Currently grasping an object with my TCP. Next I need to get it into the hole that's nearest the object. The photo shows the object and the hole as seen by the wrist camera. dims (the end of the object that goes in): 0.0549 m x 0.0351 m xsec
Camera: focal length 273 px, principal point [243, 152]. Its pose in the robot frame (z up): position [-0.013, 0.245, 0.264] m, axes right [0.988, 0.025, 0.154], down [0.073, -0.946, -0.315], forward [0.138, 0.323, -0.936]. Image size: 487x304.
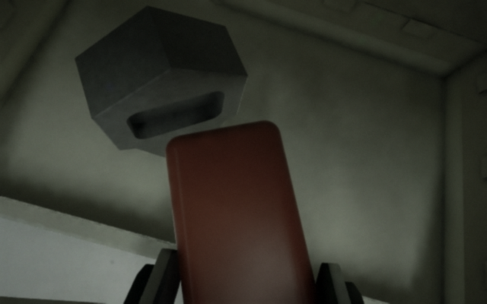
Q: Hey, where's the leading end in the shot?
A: [222, 134]

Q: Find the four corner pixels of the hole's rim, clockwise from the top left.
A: [122, 116], [225, 88], [221, 116], [137, 141]

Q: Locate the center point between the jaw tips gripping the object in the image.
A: [250, 257]

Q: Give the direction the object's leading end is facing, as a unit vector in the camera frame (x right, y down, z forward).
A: [-0.19, -0.95, 0.24]

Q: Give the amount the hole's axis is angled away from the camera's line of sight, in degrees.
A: 65°

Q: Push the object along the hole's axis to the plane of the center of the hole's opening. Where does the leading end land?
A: [205, 91]

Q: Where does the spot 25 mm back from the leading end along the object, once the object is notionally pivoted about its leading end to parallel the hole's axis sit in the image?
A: [240, 179]

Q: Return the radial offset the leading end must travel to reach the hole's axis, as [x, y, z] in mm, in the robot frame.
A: [-14.3, -6.3, -20.8]

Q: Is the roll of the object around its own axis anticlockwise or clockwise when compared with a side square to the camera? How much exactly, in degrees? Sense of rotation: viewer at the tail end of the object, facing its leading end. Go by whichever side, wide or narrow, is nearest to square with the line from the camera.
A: anticlockwise, 2°

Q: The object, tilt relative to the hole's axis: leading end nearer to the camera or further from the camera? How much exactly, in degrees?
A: nearer, 1°

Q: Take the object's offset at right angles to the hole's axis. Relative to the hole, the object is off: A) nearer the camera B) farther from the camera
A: A

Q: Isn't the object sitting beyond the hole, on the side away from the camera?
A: No

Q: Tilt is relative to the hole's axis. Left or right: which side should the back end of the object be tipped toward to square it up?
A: Right

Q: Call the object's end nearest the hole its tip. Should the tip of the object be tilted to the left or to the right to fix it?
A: The tip should be tilted to the left.

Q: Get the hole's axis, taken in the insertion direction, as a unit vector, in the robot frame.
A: [-0.40, 0.91, 0.00]

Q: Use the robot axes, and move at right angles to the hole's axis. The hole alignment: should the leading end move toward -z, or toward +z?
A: -z

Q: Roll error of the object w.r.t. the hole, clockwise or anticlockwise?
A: anticlockwise

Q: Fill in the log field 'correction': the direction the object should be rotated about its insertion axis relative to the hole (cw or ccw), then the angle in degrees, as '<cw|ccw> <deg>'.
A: cw 11

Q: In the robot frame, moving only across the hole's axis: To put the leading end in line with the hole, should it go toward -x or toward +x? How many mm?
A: -x, 14.3 mm

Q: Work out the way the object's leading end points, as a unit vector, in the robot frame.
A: [-0.22, 0.97, 0.05]

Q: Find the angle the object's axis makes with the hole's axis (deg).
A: 11°
